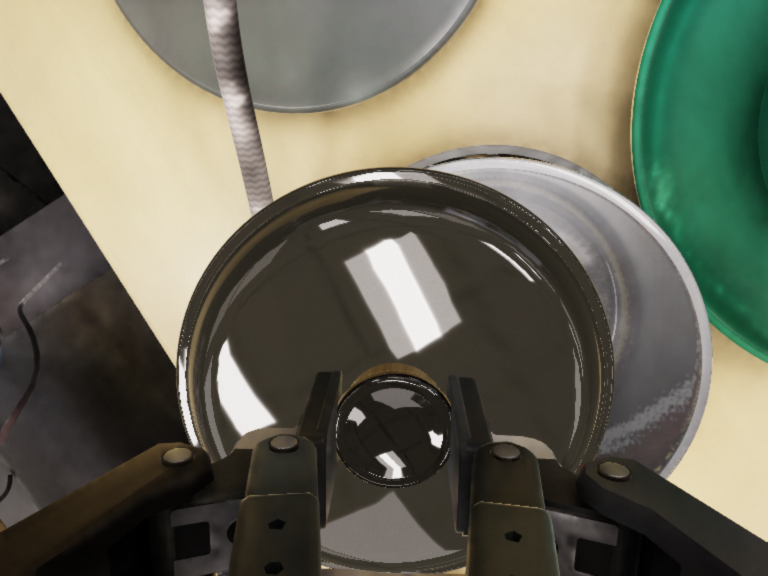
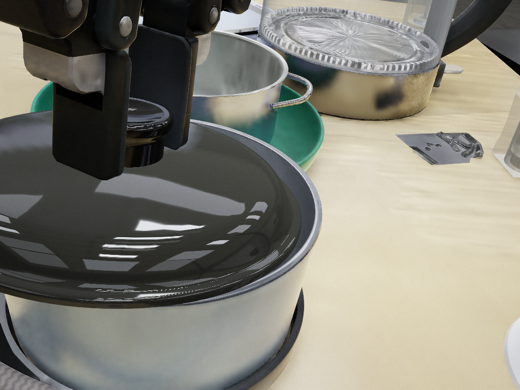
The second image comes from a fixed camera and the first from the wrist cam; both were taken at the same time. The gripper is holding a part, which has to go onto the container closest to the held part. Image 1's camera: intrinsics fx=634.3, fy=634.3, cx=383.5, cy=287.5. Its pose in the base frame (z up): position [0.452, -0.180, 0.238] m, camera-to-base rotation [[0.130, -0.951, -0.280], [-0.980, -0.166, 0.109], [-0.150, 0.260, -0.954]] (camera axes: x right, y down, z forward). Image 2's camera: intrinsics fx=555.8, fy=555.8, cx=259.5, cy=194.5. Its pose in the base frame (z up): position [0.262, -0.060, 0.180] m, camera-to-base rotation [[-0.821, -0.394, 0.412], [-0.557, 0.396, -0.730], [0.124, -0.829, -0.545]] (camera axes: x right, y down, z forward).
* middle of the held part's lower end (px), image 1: [394, 387]
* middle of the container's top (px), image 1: [487, 372]
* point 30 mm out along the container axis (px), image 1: [488, 419]
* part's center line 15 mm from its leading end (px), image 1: [394, 409]
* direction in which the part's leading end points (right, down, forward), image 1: [0.02, -0.24, 0.97]
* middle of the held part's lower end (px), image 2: [119, 192]
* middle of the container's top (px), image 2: [162, 187]
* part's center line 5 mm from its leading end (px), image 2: [120, 178]
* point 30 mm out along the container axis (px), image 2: [164, 116]
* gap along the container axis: 12 mm
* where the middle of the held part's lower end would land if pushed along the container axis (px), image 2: [120, 221]
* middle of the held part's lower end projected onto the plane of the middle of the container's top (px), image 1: [399, 370]

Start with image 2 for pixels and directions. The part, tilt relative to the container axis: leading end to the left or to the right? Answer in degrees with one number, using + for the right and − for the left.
-4

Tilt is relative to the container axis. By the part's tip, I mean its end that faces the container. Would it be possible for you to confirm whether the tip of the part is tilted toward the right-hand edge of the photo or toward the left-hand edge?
It is tilted toward the left-hand edge.

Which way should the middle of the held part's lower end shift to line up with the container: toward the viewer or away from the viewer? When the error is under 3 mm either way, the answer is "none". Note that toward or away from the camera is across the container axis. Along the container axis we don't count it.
away

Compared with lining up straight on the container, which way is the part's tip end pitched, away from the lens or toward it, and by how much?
Toward the lens, 7°

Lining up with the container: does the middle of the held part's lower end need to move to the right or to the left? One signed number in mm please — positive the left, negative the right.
-15

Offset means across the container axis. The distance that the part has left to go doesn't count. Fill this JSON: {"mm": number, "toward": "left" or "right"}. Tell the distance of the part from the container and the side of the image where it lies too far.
{"mm": 15, "toward": "left"}

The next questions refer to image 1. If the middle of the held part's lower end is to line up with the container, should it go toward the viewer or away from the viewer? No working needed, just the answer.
toward

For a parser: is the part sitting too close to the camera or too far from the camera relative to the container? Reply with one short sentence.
It is too far from the camera.
